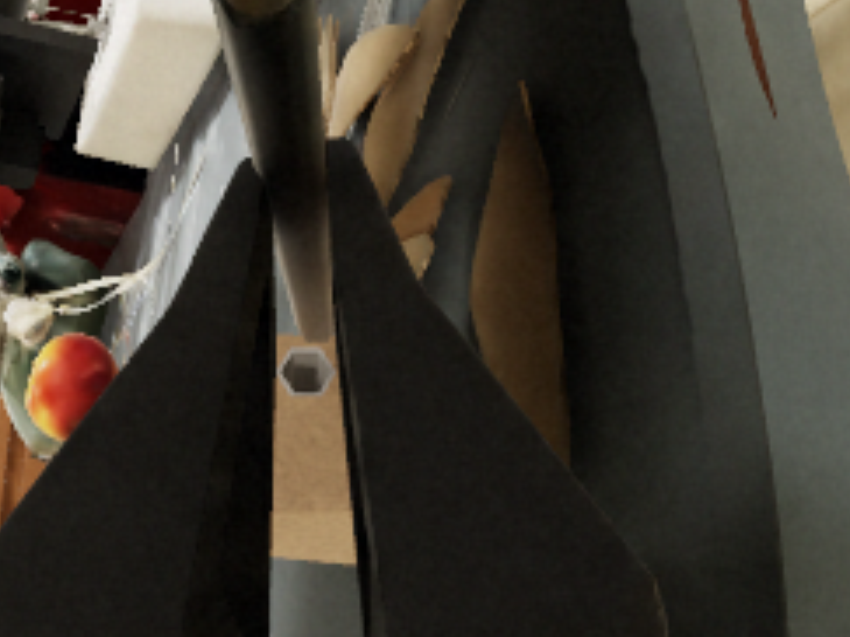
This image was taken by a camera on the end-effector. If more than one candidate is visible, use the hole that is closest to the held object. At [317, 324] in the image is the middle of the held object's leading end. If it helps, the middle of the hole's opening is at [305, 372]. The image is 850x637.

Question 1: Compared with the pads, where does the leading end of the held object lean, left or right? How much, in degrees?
0 deg
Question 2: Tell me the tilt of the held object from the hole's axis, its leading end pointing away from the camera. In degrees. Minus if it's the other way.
18
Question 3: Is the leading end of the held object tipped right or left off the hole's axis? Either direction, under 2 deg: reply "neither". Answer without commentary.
right
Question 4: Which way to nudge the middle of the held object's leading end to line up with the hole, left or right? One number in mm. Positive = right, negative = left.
-2.1
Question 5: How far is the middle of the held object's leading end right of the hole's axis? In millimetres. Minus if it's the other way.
2.1
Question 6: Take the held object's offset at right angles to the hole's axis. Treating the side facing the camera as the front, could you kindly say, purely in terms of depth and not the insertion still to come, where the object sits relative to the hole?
In front of it
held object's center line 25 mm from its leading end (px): [312, 296]
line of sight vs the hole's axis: 27 deg
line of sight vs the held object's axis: 12 deg
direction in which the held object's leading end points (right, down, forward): [0.02, 0.21, 0.98]
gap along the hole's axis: 28.8 mm
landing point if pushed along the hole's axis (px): [314, 385]
